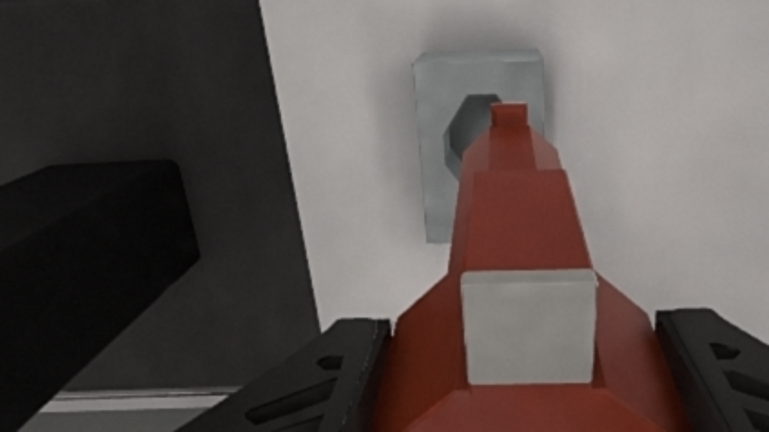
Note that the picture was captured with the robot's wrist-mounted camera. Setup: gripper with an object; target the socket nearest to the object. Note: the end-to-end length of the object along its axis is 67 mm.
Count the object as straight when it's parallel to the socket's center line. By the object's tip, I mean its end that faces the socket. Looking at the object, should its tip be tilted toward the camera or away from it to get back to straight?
away

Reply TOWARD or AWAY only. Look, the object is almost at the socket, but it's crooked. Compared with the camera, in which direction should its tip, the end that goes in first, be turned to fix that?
AWAY

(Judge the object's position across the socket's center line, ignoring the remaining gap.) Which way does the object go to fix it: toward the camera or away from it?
Away from the camera, 8.2 mm.

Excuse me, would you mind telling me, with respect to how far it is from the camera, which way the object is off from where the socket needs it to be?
Too near the camera

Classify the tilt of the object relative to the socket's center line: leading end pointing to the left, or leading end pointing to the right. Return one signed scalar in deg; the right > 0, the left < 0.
0

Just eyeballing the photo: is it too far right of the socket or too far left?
It's too far right.

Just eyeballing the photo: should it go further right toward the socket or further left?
It should go further left.

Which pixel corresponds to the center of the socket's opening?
(483, 148)

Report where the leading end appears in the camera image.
(510, 161)

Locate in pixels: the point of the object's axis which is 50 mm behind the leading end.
(521, 352)

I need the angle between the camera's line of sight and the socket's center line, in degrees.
20°

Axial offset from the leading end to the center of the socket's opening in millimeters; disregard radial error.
30.3 mm

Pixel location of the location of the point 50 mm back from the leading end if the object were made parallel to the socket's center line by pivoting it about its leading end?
(520, 314)

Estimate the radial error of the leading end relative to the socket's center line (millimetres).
10.5 mm
